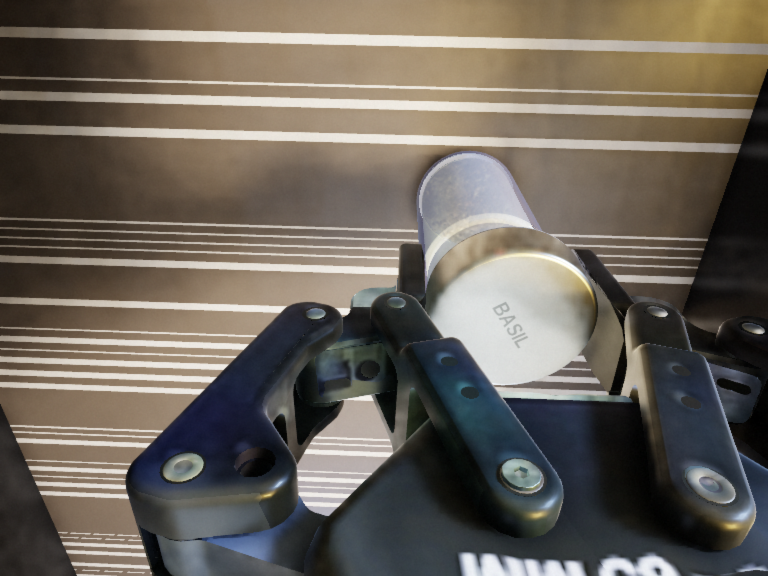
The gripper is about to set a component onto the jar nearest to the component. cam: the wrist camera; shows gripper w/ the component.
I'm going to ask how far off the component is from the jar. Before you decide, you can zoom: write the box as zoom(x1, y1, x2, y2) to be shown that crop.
zoom(340, 40, 670, 370)
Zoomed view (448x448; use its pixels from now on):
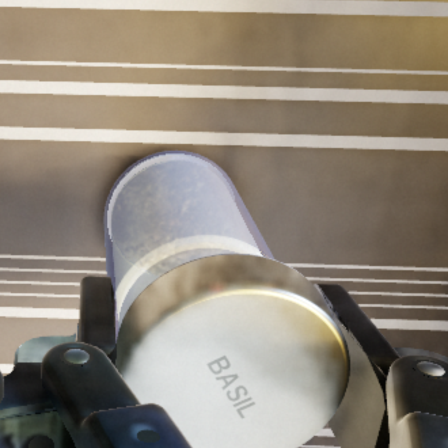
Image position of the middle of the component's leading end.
(221, 347)
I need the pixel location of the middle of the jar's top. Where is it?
(201, 324)
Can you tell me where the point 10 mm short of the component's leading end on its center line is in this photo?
(230, 375)
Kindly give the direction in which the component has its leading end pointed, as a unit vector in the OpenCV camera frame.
[0.02, -0.55, 0.83]
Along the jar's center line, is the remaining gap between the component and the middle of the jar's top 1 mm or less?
No
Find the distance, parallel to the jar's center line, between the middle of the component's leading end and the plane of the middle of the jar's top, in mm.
21.3 mm
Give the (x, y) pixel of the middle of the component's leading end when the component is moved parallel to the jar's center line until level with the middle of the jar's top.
(207, 301)
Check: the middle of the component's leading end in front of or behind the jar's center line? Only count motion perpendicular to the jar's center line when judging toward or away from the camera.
In front
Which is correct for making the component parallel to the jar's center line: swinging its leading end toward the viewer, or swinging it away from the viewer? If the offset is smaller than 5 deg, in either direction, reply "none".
none
